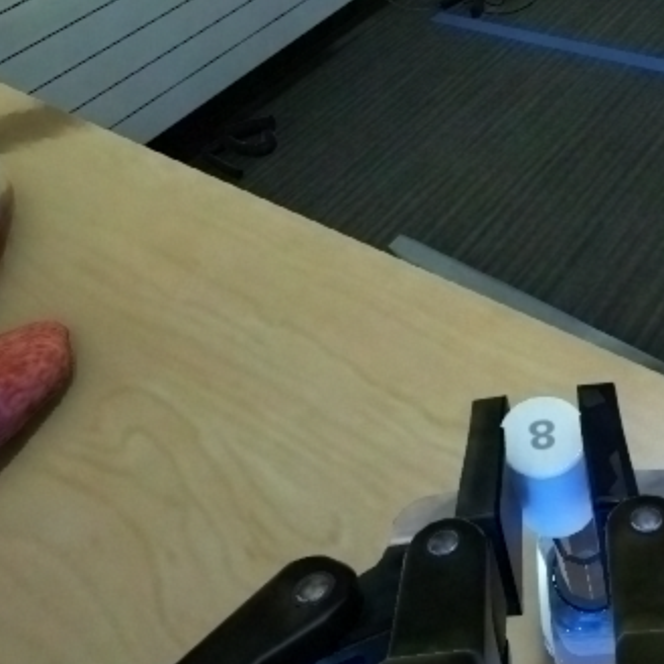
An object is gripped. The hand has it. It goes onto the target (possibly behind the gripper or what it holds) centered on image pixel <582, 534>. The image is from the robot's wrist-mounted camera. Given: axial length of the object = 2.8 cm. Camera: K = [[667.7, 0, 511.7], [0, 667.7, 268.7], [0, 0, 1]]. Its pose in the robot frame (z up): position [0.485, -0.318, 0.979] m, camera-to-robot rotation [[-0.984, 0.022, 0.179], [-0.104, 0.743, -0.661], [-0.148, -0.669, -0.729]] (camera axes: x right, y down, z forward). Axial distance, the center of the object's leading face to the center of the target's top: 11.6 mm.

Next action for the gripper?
Move the object 4 mm to the right and 5 mm toward the viewer. Then slide it straight on.
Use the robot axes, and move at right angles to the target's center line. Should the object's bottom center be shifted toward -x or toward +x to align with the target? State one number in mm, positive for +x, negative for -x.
-5
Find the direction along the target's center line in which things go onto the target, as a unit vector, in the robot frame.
[0.00, 0.00, -1.00]
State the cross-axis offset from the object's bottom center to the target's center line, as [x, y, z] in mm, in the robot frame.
[-4.8, 3.6, 0.0]
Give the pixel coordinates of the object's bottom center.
[556, 496]
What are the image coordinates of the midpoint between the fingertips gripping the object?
[548, 428]
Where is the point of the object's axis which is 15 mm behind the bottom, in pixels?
[549, 465]
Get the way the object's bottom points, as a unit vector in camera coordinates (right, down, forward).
[0.14, 0.67, 0.73]
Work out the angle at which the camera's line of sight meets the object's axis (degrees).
24
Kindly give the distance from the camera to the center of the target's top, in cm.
16.2 cm
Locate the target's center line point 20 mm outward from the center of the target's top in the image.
[575, 497]
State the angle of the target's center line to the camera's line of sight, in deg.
21
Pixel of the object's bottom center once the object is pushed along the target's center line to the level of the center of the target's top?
[561, 517]
